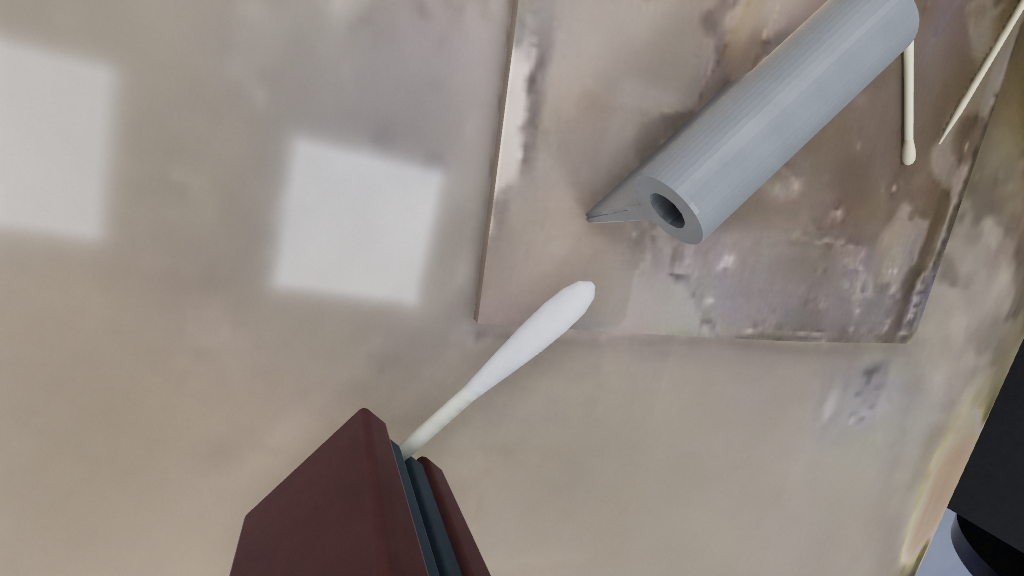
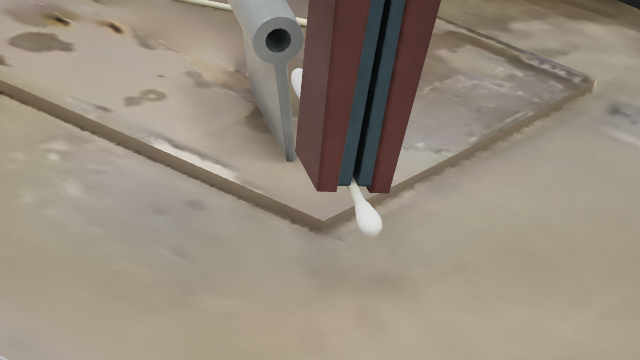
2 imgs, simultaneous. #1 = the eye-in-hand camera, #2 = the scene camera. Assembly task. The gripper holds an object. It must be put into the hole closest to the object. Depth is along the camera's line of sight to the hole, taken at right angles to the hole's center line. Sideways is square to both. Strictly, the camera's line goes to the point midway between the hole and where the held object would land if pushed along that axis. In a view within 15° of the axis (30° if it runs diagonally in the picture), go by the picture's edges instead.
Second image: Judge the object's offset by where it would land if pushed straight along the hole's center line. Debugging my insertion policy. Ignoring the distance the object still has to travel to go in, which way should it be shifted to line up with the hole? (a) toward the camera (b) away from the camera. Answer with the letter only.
a
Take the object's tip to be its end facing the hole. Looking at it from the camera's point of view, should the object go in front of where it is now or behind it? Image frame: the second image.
front
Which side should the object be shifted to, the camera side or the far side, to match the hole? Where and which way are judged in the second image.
The camera side, 2.2 mm.
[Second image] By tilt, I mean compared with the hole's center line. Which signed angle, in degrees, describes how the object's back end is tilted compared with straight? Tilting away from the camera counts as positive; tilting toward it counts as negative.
+2.2°
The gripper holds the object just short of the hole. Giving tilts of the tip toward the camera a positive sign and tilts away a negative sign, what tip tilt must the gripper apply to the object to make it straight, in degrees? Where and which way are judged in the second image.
-2.2°
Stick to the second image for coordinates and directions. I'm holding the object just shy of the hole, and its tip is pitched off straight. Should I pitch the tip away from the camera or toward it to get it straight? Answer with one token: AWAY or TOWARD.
AWAY
